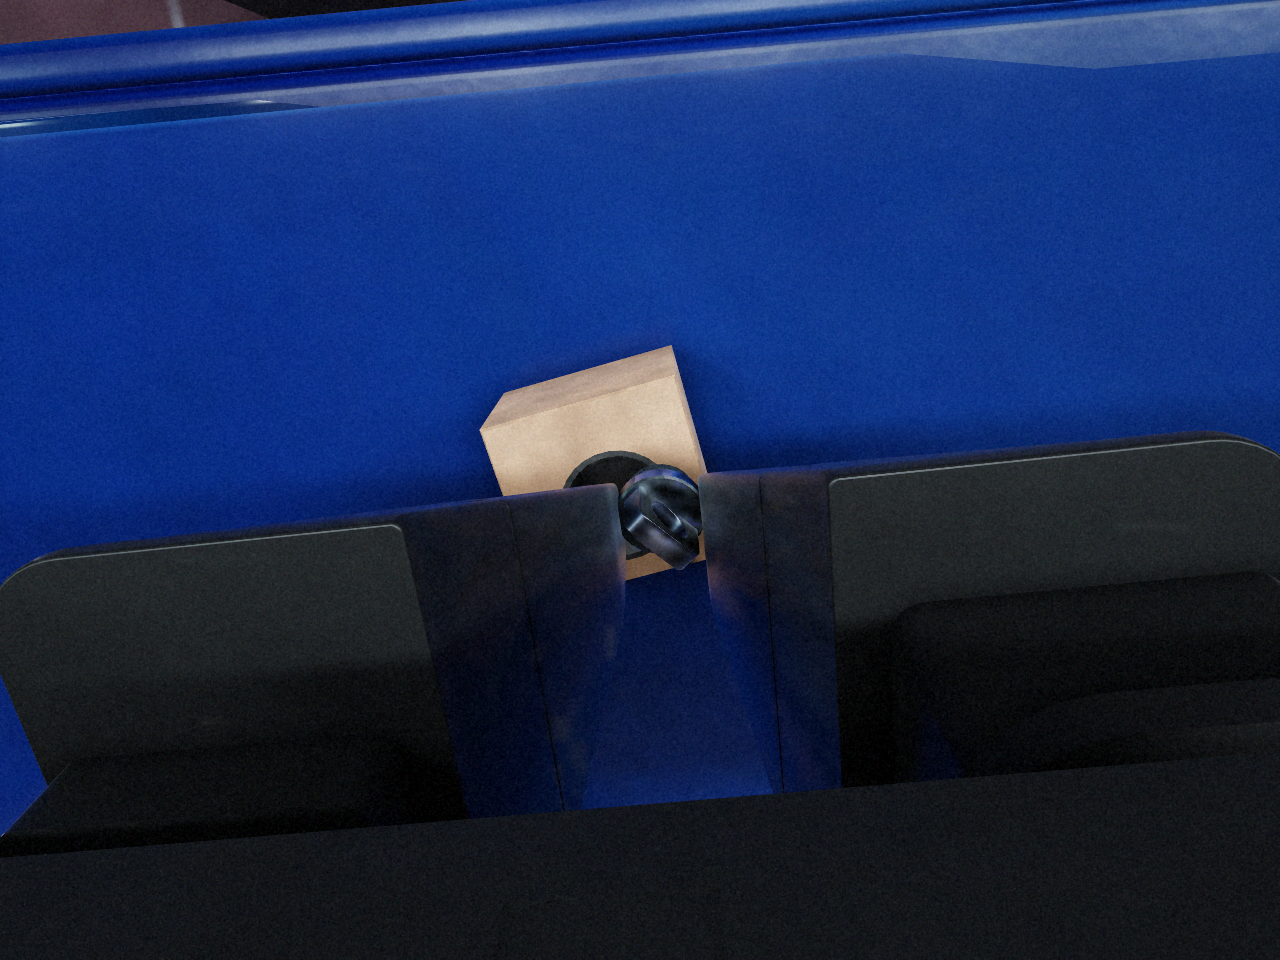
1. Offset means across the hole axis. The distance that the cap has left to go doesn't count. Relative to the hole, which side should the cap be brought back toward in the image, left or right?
Left
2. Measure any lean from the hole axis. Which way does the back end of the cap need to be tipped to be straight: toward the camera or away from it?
The back end needs to be tipped toward the camera.
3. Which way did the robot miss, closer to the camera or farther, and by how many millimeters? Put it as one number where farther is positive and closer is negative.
-6.8 mm
